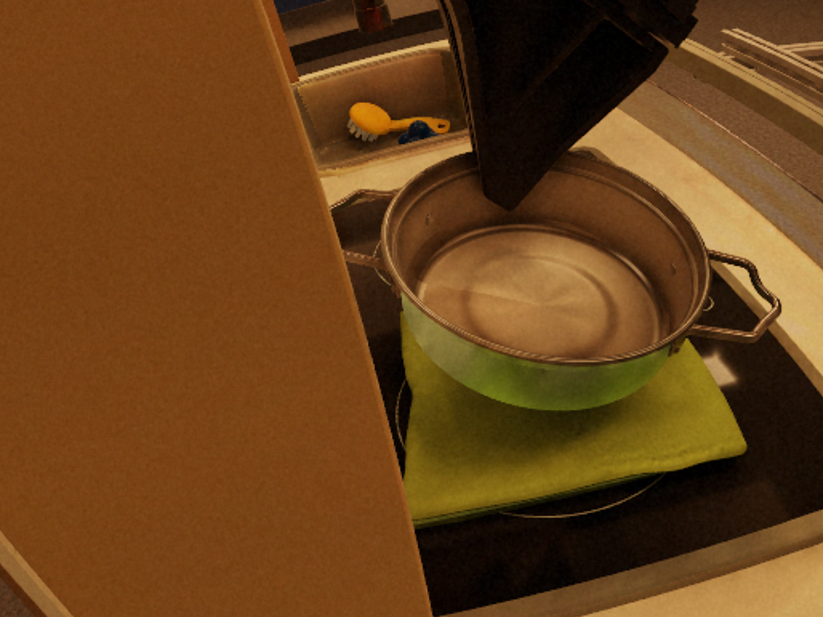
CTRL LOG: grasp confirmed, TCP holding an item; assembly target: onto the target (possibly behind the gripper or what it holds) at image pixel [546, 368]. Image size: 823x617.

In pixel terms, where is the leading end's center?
(539, 308)

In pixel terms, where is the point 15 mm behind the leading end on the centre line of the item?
(544, 272)

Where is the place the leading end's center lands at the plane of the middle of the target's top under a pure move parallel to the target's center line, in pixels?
(543, 366)

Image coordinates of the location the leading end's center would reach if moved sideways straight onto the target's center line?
(541, 310)

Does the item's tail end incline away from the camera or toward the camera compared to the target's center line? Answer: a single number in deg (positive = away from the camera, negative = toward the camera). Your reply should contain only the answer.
-9

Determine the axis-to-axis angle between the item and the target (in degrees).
13
